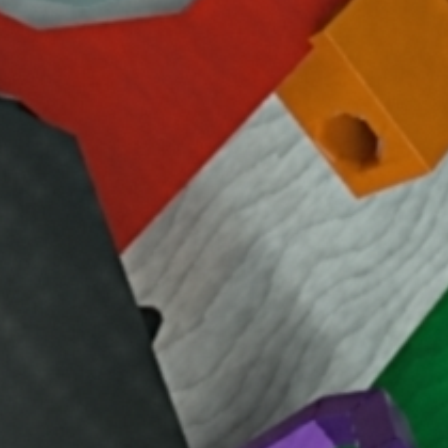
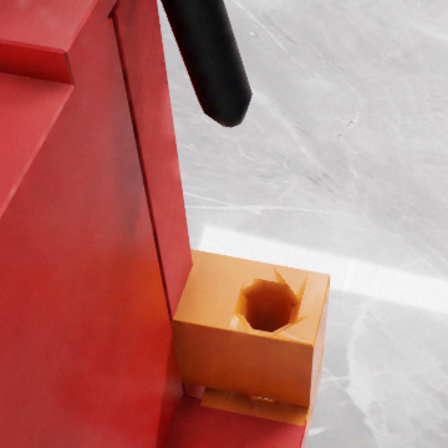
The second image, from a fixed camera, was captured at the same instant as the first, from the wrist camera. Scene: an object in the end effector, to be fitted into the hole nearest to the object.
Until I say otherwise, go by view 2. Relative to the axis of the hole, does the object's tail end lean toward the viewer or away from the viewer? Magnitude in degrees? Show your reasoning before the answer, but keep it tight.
Leading end at [233, 121]
10 mm back along its center line: [212, 61]
If it were straight, that would be at [229, 65]
The difference has a component of 5.9 px away from the viewer
At about 5.18 px/mm, that's 5.9 / 5.18 = 1.1 mm
Its tail end leans asin(1.1 / 10) = 6° that way, so its leading end points toward the viewer
So: 6° away

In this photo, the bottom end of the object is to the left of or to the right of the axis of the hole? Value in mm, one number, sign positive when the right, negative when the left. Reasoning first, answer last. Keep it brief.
Leading end at [233, 121], hole at [267, 307]
Gap along the axis ≈ 46.9 mm
Pushed straight in, it lands at [244, 303]
Its miss has a component of 23.2 px to the left
Scale that way ≈ 5.46 px/mm
Offset = 23.2 / 5.46 = 4.2 mm
So: -4.2

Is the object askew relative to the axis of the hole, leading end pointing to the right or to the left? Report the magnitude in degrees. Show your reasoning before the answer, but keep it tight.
Leading end at [233, 121]
10 mm back along its center line: [212, 61]
If it were straight, that would be at [229, 65]
The difference has a component of 16.9 px to the left
At about 7.78 px/mm, that's 16.9 / 7.78 = 2.2 mm
Its tail end leans asin(2.2 / 10) = 13° that way, so its leading end points to the right
So: 13° right

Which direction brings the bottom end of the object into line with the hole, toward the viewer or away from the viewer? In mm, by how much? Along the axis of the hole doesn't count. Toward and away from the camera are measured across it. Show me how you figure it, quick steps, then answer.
View 2: leading end at [233, 121], hole at [267, 307]
View 1: leading end at [156, 314], hole at [348, 142]
Let g be the gap along the axis, d the offset away from view 2's camera, and s the offset to the right in view 2
s ≈ -4.3 mm
In view 2 it looks 25.9 mm out along the axis: 0.54 g + 0.84 d + 0.02 s = 25.9
In view 1 it looks 34.6 mm out along the axis: 0.76 g - 0.65 d + 0.04 s = 34.6
Solving: g = 46.6 mm, d = 1.0 mm
So: 1.0 mm toward

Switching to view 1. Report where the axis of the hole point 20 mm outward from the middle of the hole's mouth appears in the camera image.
[277, 221]

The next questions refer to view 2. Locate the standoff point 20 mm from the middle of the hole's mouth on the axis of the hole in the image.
[266, 241]

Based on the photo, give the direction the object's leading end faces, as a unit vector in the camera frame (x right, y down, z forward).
[0.17, 0.66, 0.73]

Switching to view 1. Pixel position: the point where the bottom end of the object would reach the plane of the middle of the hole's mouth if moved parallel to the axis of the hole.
[331, 121]

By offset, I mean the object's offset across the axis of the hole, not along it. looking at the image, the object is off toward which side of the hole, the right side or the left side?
the left side

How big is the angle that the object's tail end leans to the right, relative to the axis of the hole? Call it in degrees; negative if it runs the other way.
-12

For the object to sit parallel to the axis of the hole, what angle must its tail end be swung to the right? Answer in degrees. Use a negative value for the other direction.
12
